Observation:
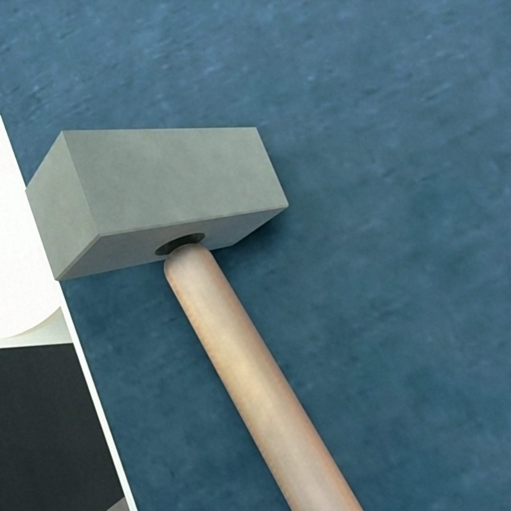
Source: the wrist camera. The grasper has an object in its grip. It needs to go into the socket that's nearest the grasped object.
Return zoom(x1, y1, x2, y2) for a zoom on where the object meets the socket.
zoom(100, 210, 310, 420)
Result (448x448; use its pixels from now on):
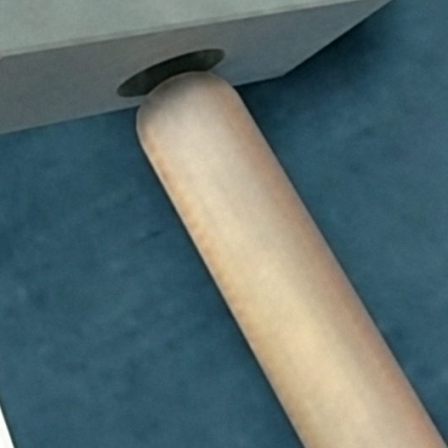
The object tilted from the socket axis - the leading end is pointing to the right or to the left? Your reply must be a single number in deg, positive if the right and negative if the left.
-7
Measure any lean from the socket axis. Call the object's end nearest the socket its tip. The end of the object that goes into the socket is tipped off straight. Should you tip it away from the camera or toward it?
toward
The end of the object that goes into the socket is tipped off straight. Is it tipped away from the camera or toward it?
away
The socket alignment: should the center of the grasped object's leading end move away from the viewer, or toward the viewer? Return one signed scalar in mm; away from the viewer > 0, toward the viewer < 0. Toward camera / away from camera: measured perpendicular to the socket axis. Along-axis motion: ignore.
-4.5
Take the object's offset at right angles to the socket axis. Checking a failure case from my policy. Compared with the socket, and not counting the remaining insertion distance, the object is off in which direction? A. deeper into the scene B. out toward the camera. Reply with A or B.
A
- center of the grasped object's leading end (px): x=173, y=91
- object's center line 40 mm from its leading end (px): x=310, y=342
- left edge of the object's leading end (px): x=133, y=111
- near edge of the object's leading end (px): x=165, y=72
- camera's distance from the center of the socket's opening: 16.2 cm
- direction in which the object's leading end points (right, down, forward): [-0.48, -0.79, 0.38]
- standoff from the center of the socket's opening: 1.4 mm
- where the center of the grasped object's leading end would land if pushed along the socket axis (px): x=170, y=82
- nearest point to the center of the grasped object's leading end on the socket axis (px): x=174, y=82
